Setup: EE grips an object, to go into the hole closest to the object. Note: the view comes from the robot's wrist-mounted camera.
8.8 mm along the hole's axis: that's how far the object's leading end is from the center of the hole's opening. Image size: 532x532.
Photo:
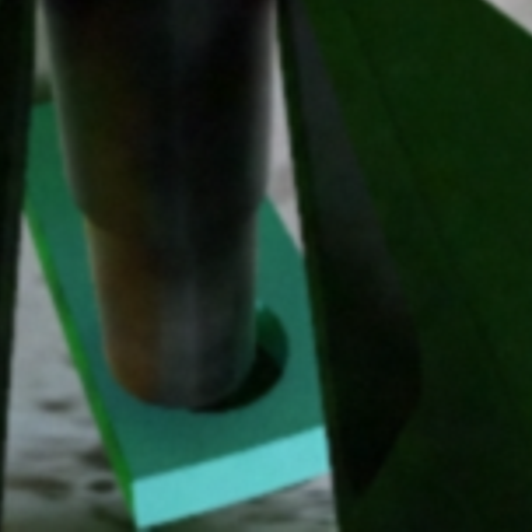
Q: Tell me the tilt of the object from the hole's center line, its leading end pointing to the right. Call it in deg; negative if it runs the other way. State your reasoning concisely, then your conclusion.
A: Leading end at (180, 351)
50 mm back along its center line: (167, 150)
If it were straight, that would be at (177, 147)
The difference has a component of 10.4 px to the left
At about 8.85 px/mm, that's 10.4 / 8.85 = 1.2 mm
Its back end leans asin(1.2 / 50) = 1° that way, so its leading end points to the right
Answer: 1

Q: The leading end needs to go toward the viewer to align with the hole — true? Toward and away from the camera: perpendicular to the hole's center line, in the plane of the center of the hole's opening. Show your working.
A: Leading end at (180, 351), hole at (207, 348)
Gap along the axis ≈ 8.8 mm
Pushed straight in, it lands at (180, 378)
Its miss has a component of 30.4 px toward the viewer
Scale that way ≈ 5.26 px/mm
Offset = 30.4 / 5.26 = 5.8 mm
Answer: no

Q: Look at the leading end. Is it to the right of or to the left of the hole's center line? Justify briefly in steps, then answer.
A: Leading end at (180, 351), hole at (207, 348)
Gap along the axis ≈ 8.8 mm
Pushed straight in, it lands at (180, 378)
Its miss has a component of 26.9 px to the left
Scale that way ≈ 6.8 px/mm
Offset = 26.9 / 6.8 = 4.0 mm
Answer: left
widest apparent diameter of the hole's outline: 163 px
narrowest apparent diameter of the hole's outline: 125 px
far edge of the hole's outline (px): (207, 286)
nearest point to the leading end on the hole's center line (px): (208, 320)
